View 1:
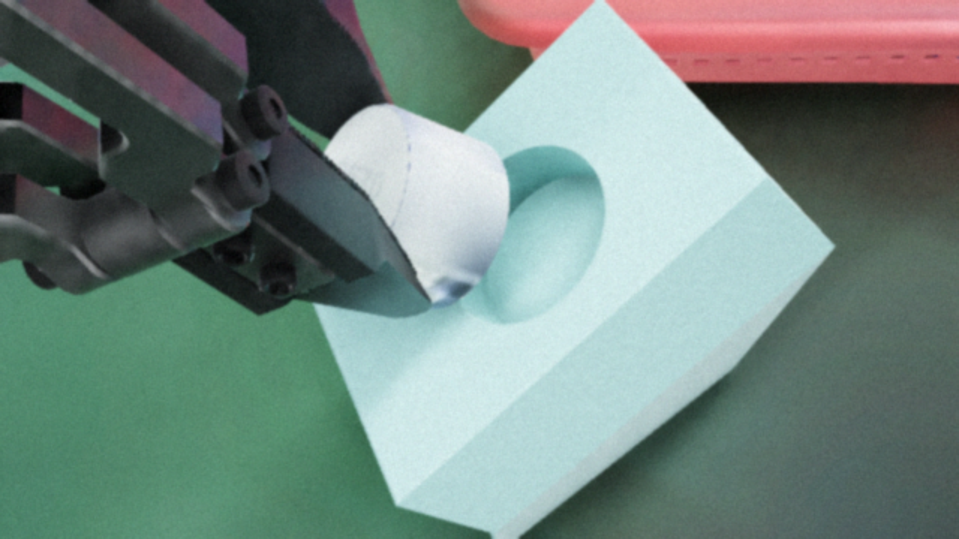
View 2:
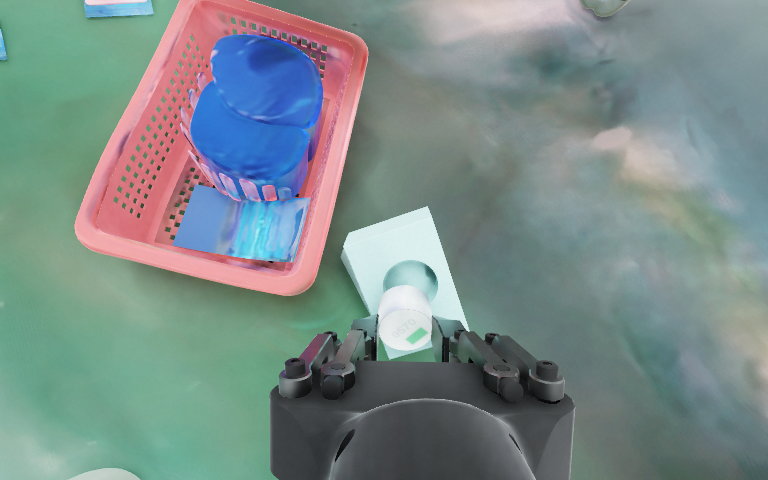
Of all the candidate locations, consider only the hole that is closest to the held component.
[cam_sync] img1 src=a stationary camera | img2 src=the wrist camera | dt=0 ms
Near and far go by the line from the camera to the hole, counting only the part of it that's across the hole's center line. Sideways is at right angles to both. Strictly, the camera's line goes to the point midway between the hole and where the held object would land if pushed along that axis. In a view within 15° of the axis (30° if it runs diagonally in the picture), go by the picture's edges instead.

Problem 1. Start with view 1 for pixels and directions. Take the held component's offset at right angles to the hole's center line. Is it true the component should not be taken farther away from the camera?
Yes
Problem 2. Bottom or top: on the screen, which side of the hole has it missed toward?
bottom
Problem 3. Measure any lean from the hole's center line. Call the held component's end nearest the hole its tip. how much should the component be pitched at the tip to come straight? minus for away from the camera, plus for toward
-7°
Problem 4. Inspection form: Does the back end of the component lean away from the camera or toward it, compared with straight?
The back end leans 7° away from the camera.
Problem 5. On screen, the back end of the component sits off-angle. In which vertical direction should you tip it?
Up
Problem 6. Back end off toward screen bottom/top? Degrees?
Toward screen bottom, 9°
